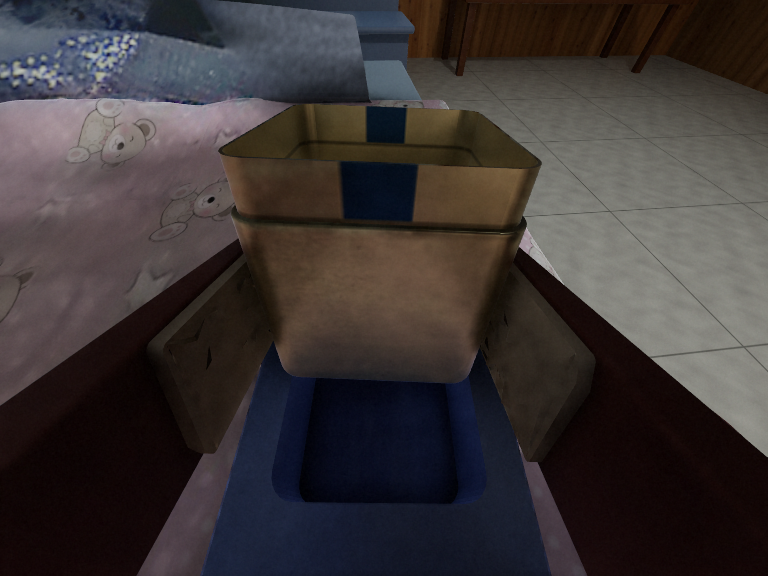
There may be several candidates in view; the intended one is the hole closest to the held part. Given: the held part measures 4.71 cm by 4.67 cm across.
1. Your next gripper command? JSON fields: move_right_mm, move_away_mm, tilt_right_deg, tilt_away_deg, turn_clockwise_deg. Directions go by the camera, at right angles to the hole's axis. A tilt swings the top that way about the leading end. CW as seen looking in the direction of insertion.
{"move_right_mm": 0.8, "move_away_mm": -21.6, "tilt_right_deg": -1, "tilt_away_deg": -11, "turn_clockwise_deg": -2}
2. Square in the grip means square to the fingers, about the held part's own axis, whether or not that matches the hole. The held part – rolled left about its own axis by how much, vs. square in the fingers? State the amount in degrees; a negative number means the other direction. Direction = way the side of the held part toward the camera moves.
0.8
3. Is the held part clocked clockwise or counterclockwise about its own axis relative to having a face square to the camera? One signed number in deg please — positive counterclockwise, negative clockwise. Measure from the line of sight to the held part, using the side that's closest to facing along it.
-1.4
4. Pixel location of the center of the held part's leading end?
[379, 311]
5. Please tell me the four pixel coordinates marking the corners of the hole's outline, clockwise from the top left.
[305, 313], [457, 315], [491, 504], [265, 501]
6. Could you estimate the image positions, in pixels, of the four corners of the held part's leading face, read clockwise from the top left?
[316, 263], [447, 268], [474, 385], [275, 377]
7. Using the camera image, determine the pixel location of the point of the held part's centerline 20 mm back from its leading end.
[380, 255]
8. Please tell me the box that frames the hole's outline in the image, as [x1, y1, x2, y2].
[265, 313, 491, 504]
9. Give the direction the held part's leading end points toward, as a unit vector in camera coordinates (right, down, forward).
[-0.03, 0.76, 0.65]
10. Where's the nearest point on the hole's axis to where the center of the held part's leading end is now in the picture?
[380, 382]
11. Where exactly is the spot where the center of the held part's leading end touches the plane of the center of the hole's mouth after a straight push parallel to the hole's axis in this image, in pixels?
[379, 321]
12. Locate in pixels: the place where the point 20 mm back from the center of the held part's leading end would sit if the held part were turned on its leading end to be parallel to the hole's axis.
[379, 265]
